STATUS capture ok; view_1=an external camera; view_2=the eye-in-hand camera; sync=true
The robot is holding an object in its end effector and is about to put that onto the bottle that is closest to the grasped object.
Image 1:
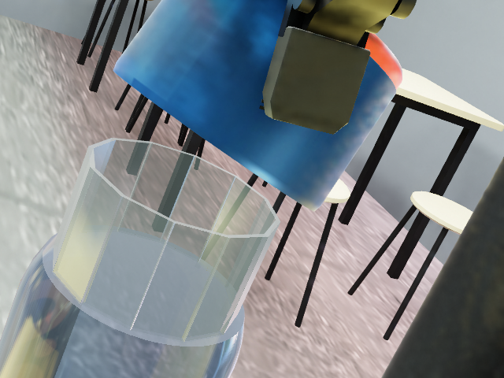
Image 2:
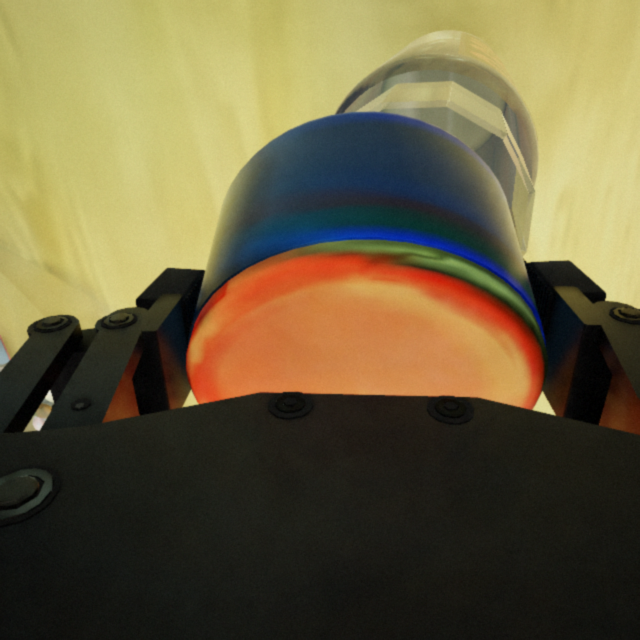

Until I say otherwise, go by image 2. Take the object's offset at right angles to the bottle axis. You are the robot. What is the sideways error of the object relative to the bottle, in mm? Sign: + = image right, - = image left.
-9 mm
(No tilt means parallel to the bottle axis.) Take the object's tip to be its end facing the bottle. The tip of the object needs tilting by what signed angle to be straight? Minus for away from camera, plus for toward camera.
-12.7°
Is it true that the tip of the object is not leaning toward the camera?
No
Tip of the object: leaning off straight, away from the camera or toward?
Toward
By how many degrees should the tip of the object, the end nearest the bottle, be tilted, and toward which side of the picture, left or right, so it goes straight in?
13.5° to the right
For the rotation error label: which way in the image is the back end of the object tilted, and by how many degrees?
Right, 13.5°
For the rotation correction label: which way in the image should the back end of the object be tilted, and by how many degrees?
Left, 13.5°
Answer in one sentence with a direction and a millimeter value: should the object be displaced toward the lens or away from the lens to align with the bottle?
It should be displaced 3 mm toward the lens.
